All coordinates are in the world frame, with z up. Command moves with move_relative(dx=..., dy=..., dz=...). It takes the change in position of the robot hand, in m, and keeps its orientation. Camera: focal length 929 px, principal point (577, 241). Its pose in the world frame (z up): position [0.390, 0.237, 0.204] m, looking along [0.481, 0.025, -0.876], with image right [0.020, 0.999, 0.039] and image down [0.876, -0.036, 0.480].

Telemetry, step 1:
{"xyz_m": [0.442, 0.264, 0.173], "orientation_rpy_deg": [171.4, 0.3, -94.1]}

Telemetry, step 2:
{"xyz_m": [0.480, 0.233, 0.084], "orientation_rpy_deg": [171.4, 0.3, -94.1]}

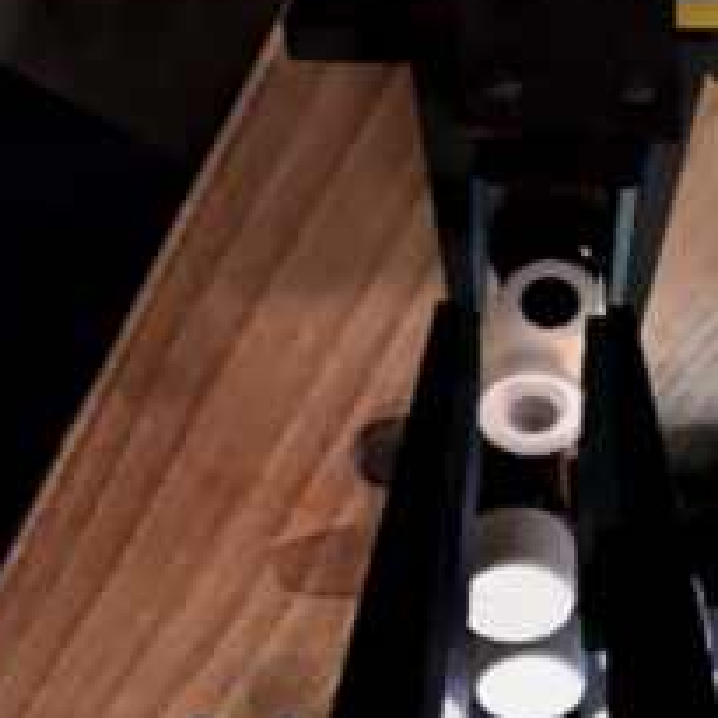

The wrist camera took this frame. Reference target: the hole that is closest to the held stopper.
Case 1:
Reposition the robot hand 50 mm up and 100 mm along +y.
move_relative(dx=0.000, dy=0.100, dz=0.050)
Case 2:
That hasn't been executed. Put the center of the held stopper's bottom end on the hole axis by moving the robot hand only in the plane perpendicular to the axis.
move_relative(dx=0.003, dy=0.003, dz=0.000)
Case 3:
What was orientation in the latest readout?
[171.4, 0.3, -94.1]
